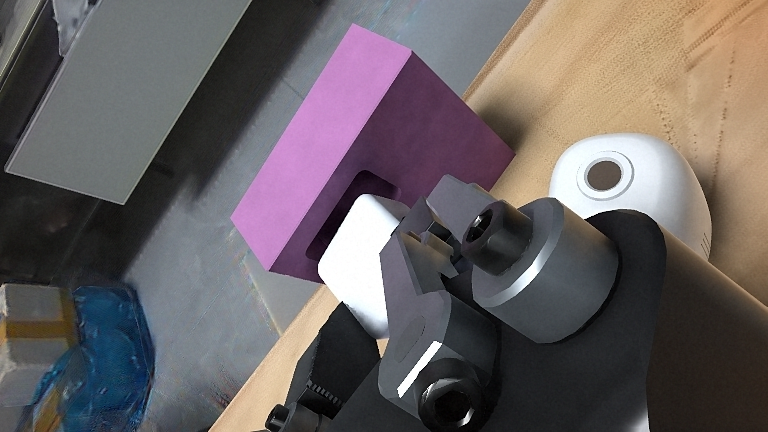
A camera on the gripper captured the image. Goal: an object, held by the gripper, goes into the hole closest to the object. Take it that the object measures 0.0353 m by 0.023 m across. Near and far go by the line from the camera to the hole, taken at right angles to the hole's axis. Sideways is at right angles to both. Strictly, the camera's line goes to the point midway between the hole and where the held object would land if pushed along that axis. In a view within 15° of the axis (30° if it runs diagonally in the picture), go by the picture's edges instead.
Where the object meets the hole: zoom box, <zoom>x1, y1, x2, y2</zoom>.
<zoom>260, 120, 470, 330</zoom>
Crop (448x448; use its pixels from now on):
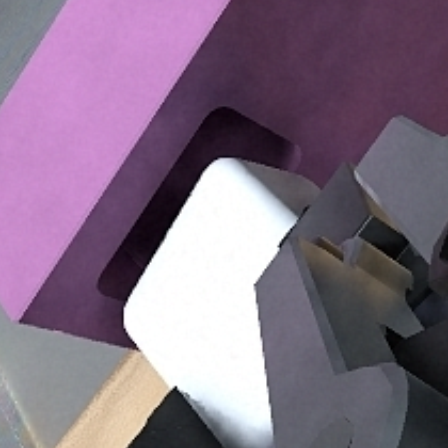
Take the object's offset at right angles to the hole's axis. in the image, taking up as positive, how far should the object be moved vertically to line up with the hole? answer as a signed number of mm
+2.3 mm
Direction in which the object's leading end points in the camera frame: [-0.58, -0.56, 0.60]
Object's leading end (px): [206, 240]
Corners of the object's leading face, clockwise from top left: [208, 150], [293, 173], [204, 317], [114, 310]
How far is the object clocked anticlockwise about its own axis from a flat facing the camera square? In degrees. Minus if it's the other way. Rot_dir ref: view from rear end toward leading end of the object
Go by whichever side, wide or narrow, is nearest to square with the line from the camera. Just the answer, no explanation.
25
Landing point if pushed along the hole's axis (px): [195, 229]
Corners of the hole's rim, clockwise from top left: [216, 100], [308, 151], [191, 320], [89, 291]
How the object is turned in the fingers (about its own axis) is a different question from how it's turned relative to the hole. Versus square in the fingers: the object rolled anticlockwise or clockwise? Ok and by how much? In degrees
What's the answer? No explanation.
7 degrees anticlockwise
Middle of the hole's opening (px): [203, 218]
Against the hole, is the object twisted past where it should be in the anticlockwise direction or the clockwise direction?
anticlockwise
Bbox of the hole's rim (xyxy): [89, 100, 308, 320]
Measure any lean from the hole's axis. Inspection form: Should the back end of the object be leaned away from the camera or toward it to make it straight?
The back end should be leaned 4° toward the camera.
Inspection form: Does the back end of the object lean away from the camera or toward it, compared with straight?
The back end leans 4° away from the camera.
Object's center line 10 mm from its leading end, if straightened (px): [238, 273]
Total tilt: 4 degrees
